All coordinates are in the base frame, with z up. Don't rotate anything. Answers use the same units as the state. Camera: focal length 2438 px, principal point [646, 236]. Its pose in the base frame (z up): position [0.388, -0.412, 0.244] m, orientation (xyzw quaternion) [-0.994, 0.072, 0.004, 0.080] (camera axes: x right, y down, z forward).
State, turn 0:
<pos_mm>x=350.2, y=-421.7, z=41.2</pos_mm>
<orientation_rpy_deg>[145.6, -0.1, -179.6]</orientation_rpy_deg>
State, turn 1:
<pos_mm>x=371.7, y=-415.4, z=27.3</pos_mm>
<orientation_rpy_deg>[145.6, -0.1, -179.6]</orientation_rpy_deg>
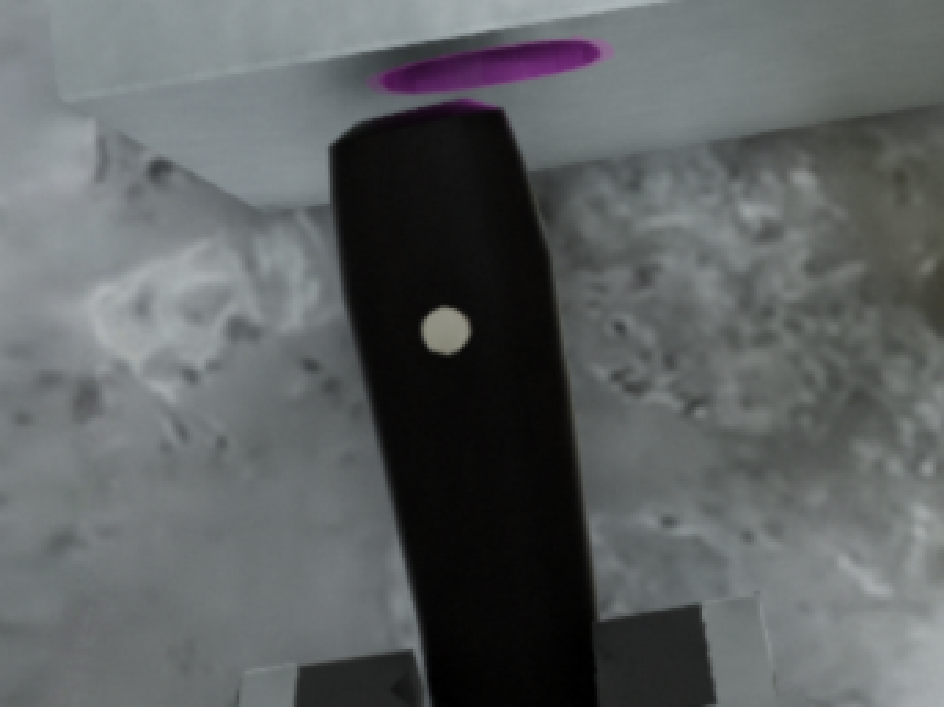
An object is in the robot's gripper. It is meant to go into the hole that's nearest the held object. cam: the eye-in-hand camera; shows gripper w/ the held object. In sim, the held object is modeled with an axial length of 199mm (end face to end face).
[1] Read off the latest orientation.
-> [145.6, -0.1, -179.6]

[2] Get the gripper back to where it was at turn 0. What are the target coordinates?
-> x=350.2, y=-421.7, z=41.2
